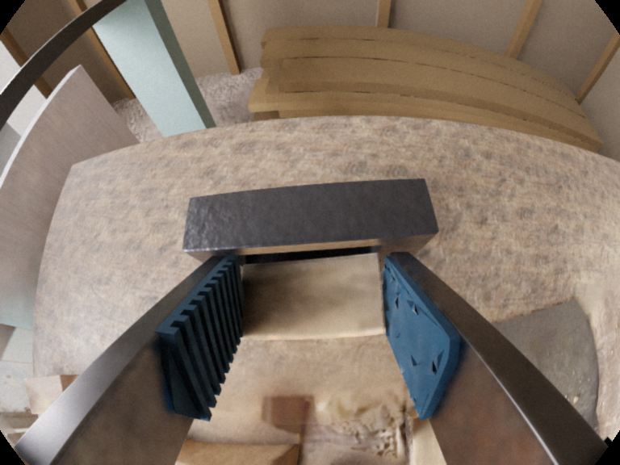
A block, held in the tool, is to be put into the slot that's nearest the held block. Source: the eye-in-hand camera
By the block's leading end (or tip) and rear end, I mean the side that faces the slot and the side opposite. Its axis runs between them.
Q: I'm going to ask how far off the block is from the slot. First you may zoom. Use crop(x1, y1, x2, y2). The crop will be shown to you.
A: crop(150, 150, 460, 460)
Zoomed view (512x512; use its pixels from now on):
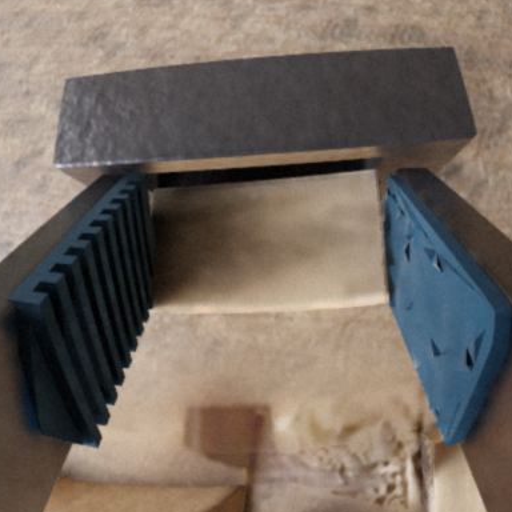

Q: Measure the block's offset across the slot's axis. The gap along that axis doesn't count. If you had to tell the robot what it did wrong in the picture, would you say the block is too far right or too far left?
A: I'd say it's too far right.

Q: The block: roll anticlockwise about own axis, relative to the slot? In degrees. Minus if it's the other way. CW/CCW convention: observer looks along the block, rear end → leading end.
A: +7

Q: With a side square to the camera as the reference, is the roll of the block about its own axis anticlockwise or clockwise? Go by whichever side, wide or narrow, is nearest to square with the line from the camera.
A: Anticlockwise

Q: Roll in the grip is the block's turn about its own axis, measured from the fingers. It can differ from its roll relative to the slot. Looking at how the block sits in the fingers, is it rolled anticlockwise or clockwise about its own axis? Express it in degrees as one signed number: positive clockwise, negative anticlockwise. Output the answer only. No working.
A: -10

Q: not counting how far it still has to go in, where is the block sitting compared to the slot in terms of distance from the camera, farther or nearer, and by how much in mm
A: farther, 2.7 mm

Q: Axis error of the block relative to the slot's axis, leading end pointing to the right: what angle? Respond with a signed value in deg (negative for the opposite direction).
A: +1

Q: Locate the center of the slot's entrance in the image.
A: (257, 180)

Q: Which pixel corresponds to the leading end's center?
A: (267, 188)

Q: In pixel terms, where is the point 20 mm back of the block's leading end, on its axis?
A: (271, 288)

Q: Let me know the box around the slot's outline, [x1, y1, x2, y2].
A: [129, 156, 383, 196]

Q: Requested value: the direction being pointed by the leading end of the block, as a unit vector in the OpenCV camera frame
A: [-0.04, -0.92, 0.39]

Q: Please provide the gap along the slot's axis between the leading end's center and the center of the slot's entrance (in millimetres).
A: 1.1 mm

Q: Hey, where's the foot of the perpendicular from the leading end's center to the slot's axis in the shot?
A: (258, 185)

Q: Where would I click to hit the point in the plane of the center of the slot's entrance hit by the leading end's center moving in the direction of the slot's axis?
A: (266, 183)
